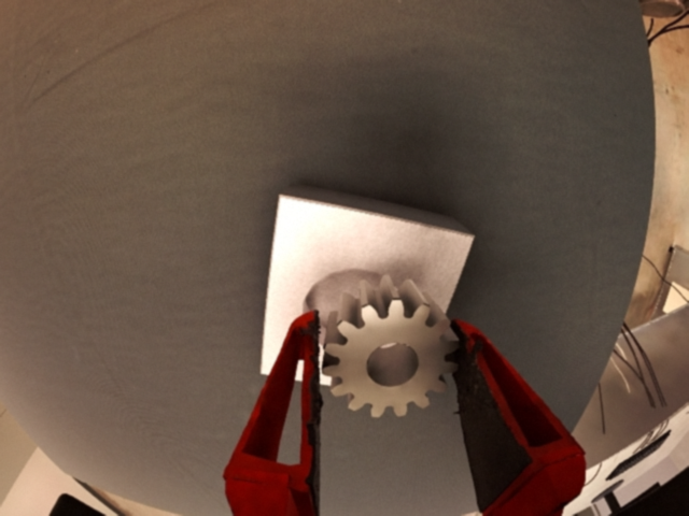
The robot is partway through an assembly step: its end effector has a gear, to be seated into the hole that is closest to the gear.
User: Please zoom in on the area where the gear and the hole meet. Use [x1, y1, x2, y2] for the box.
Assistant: [220, 190, 460, 430]
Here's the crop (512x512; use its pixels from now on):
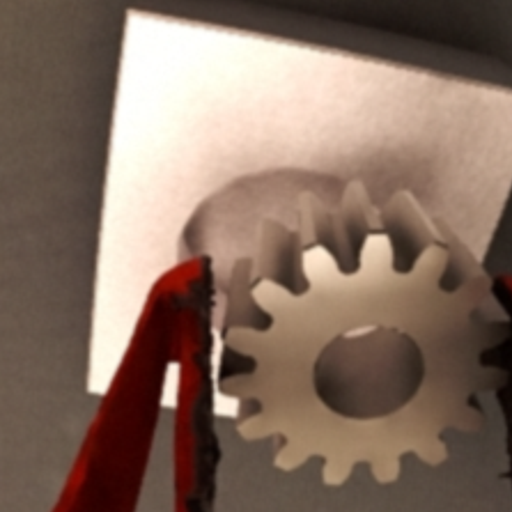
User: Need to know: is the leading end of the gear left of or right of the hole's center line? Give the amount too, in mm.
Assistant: right, 11.5 mm
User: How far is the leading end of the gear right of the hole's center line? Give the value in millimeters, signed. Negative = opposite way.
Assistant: 11.5
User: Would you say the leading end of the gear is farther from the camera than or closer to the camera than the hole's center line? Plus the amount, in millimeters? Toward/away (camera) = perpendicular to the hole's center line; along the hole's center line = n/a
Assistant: closer, 5.6 mm
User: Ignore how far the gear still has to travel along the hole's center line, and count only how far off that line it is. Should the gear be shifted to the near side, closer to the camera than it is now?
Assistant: No
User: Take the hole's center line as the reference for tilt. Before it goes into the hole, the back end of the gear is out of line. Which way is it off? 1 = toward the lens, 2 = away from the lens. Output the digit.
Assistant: 1
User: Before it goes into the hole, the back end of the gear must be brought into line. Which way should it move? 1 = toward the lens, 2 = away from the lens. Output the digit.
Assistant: 2
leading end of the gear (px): (350, 297)
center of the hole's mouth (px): (285, 266)
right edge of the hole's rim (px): (394, 251)
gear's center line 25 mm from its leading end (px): (368, 372)
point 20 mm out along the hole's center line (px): (289, 326)
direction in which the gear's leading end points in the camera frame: [0.02, -0.20, 0.98]
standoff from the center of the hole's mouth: 21.3 mm
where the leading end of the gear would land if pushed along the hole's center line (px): (338, 236)
